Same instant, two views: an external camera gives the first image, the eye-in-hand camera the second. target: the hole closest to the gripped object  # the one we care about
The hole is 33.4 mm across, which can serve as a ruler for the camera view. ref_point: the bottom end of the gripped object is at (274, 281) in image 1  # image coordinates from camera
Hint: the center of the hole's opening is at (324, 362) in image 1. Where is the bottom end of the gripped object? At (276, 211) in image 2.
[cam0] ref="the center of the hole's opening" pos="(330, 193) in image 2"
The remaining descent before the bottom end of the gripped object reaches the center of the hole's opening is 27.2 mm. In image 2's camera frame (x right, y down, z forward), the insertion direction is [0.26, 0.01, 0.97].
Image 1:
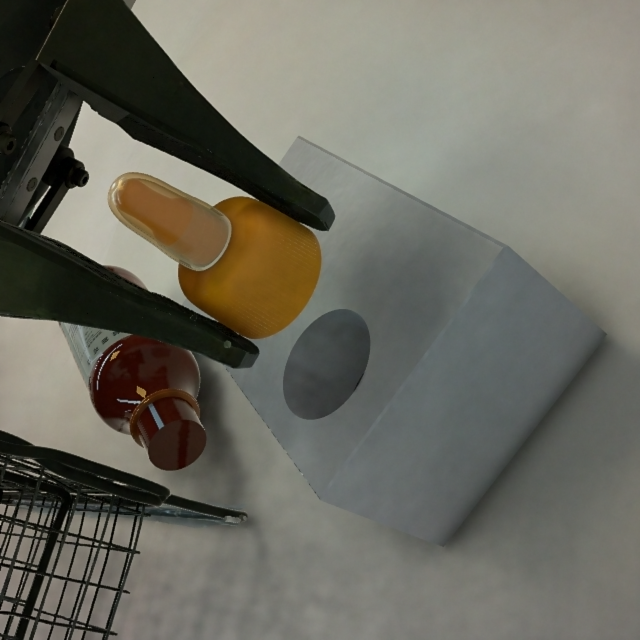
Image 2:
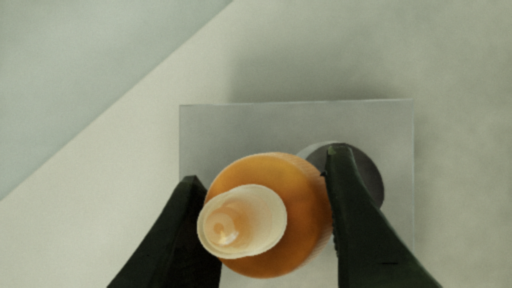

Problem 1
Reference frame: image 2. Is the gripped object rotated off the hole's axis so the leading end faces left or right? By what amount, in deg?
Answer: right, 0.7°
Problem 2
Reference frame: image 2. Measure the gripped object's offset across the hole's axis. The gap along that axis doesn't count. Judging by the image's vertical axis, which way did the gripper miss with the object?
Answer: Down
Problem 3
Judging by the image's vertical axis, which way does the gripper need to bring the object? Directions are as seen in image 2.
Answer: Up
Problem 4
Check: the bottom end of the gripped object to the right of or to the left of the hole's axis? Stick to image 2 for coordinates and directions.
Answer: left
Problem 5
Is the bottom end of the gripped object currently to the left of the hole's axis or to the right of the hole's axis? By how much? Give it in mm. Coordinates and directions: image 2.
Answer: left, 12 mm
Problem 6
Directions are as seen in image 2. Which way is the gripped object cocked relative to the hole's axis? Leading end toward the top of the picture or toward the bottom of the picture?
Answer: down
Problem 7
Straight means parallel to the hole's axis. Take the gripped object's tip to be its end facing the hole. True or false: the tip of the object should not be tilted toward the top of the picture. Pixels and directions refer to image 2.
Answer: False
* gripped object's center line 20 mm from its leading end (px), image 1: (218, 247)
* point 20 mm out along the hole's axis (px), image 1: (273, 334)
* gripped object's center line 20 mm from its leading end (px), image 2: (256, 213)
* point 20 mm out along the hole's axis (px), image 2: (322, 198)
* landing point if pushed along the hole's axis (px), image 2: (294, 202)
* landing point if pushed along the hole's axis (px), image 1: (343, 324)
